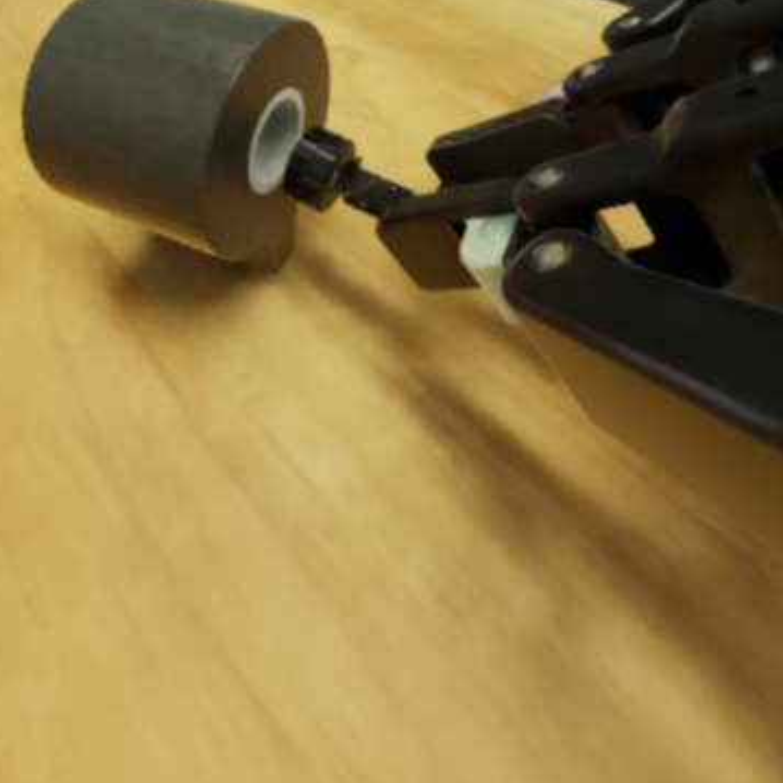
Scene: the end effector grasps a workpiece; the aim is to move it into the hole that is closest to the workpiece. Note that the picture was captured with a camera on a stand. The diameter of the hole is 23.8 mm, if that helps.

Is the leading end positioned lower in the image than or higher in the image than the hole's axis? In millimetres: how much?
3.0 mm lower
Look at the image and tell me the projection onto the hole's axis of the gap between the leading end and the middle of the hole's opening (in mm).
6.0
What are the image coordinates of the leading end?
(302, 160)
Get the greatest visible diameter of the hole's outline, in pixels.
90
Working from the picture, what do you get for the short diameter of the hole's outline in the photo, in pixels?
37
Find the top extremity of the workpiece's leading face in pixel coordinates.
(317, 126)
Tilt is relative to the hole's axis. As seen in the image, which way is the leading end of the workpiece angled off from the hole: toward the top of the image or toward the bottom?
top
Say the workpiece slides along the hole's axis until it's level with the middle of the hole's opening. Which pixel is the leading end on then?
(283, 154)
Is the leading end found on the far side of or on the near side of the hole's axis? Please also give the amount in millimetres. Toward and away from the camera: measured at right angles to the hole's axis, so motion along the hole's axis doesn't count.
5.8 mm to the far side
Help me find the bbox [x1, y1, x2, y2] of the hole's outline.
[254, 97, 299, 184]
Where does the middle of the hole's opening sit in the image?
(278, 141)
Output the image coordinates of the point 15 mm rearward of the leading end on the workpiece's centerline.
(350, 182)
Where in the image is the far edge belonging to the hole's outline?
(294, 147)
